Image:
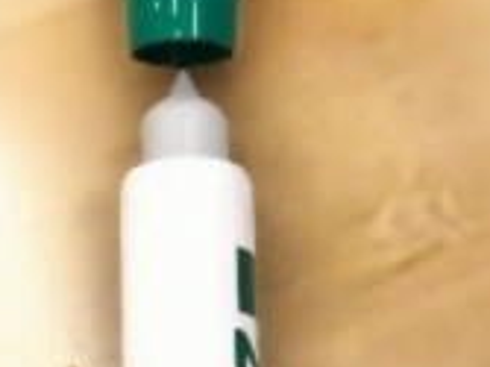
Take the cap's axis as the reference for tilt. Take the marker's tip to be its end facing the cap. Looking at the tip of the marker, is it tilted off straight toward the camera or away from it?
Away
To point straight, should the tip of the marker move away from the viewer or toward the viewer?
toward
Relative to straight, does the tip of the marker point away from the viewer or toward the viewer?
away
